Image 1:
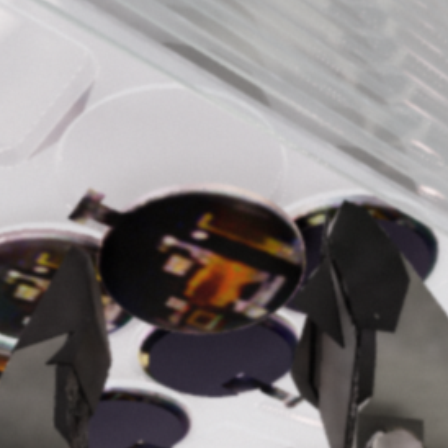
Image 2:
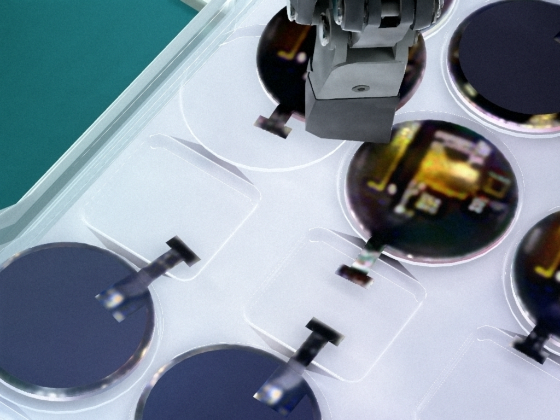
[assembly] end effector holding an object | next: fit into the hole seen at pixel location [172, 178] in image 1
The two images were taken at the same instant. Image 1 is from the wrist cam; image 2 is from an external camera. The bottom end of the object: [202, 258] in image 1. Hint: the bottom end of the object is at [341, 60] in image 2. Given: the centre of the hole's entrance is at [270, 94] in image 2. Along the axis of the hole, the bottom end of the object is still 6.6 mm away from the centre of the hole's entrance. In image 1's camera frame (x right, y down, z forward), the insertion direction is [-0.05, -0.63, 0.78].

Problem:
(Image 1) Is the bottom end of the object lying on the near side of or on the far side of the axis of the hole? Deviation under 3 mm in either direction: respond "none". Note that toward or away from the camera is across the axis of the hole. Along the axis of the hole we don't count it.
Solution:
far side
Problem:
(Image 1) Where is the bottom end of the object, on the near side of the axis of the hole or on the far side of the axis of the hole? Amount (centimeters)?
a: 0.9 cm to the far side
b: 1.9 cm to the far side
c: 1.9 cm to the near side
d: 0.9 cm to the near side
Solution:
b
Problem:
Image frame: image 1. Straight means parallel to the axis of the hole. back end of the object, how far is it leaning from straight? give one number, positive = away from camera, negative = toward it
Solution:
-5°
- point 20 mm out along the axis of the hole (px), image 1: [169, 255]
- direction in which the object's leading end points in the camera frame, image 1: [-0.04, -0.55, 0.84]
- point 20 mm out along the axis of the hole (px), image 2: [273, 47]
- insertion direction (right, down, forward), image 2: [-0.04, 0.58, 0.82]
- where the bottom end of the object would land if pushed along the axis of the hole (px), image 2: [339, 76]
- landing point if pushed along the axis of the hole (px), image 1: [202, 234]
